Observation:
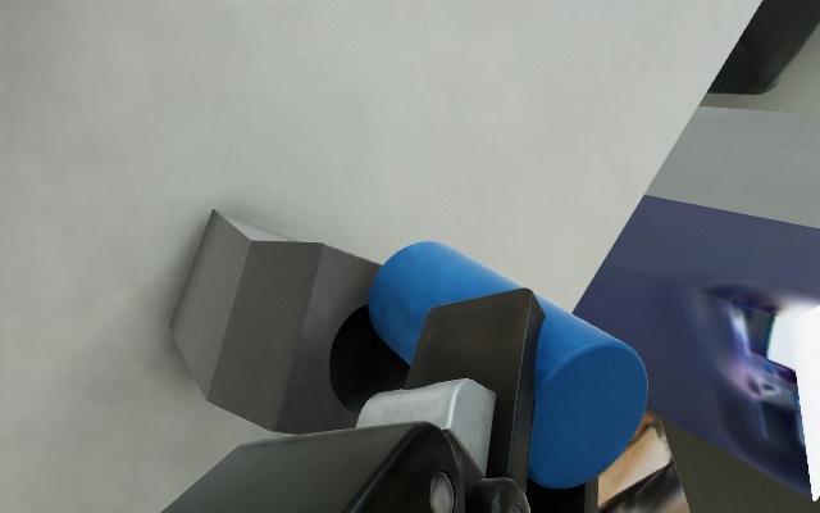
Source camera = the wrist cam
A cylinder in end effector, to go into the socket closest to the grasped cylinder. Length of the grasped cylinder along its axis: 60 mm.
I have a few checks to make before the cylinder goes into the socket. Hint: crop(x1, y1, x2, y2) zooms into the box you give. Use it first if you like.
crop(200, 53, 660, 513)
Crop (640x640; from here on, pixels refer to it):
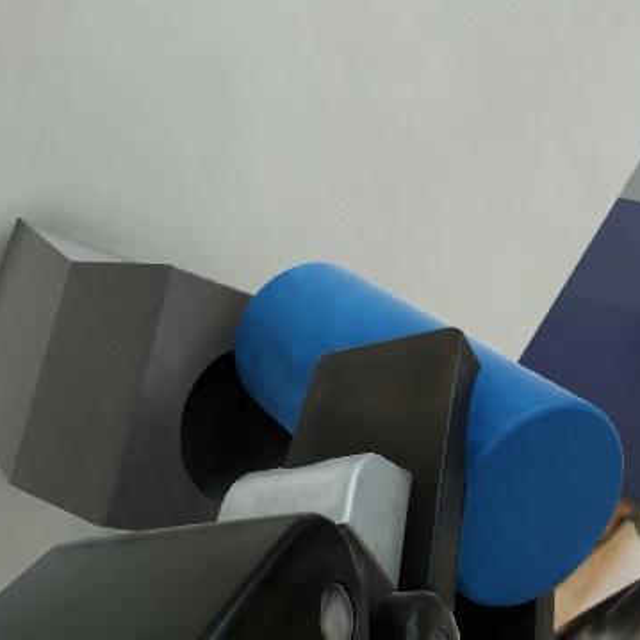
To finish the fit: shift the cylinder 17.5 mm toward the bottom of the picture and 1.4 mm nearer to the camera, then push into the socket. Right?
No. Tilt the cylinder's rear end 18° toward the top of the picture and 8° further from the camera, pivoting on its leading end. Then make that move, and slide it straight in.
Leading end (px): (306, 337)
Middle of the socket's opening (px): (249, 426)
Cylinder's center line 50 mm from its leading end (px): (488, 469)
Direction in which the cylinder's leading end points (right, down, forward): [-0.47, -0.30, 0.83]
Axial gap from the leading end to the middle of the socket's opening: 9.6 mm
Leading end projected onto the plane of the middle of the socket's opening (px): (272, 333)
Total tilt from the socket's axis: 19°
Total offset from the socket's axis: 17.6 mm
